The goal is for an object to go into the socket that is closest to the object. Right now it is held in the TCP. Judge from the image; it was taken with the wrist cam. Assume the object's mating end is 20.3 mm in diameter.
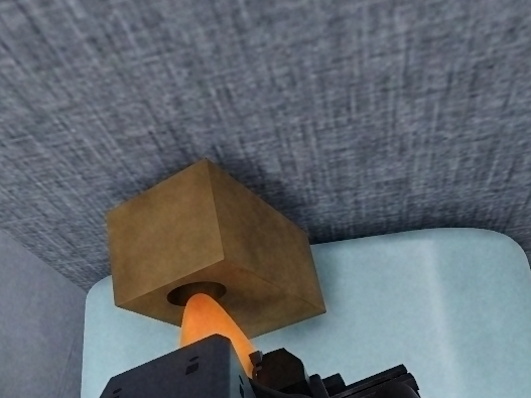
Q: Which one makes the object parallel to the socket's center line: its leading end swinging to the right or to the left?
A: right
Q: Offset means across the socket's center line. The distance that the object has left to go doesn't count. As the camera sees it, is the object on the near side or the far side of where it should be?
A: the near side
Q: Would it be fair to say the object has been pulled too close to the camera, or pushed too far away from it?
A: pulled
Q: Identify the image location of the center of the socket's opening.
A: (196, 294)
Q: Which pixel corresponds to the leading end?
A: (196, 294)
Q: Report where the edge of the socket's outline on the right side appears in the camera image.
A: (226, 289)
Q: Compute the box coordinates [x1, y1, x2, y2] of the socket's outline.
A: [166, 281, 226, 306]
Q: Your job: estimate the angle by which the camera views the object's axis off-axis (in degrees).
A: 67
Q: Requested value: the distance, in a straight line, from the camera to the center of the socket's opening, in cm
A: 20.5 cm
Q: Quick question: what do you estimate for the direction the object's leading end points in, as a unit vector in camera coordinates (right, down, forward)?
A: [-0.26, -0.88, 0.40]
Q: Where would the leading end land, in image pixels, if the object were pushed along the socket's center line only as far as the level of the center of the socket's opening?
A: (195, 285)
